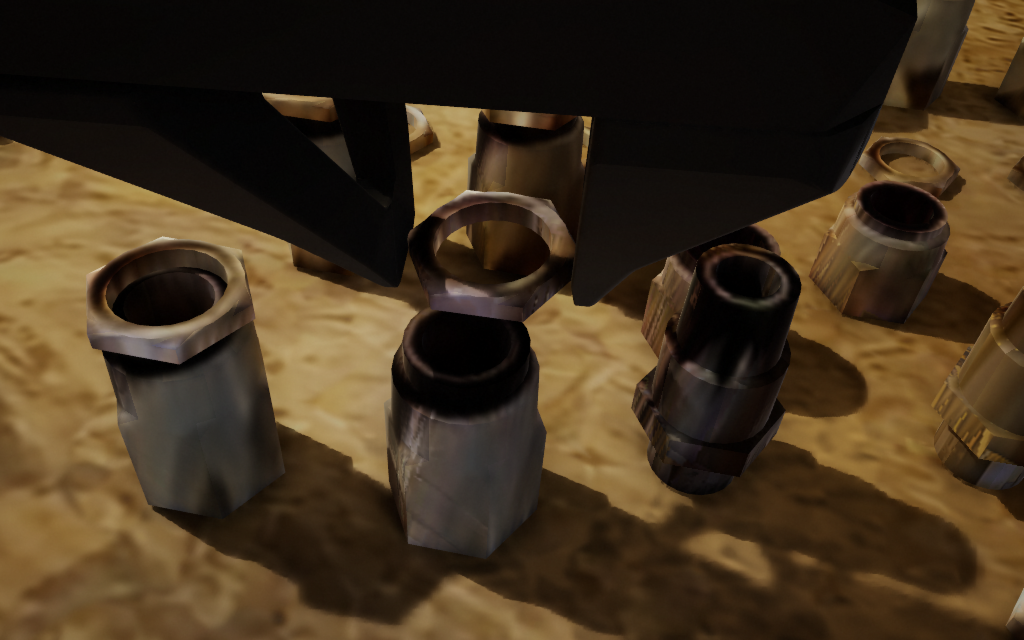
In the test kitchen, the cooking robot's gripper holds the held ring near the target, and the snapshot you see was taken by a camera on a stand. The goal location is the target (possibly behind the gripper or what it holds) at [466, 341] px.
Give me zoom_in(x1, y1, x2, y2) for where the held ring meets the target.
zoom_in(330, 170, 650, 490)
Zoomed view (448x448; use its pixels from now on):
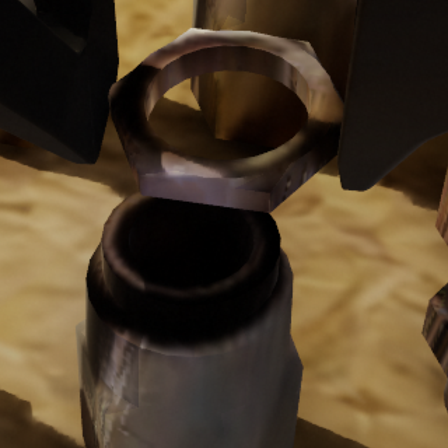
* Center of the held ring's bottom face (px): [228, 125]
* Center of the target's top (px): [191, 239]
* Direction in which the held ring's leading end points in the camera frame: [0.01, 0.67, 0.74]
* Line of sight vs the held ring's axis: 46 deg
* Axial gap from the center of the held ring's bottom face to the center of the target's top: 10.8 mm
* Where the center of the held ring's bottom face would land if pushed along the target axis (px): [225, 193]
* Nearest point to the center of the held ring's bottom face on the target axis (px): [193, 170]

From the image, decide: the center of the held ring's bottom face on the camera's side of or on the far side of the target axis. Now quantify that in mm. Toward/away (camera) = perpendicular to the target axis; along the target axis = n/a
8.3 mm to the far side

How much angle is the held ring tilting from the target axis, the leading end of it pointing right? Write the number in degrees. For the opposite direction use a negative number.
4

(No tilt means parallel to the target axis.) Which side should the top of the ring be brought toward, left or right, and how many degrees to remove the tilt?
Right, 4°

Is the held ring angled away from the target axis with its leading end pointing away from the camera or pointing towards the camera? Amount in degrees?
5 deg away

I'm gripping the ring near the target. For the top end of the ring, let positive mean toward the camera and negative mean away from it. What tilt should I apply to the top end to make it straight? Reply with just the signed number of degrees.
-5
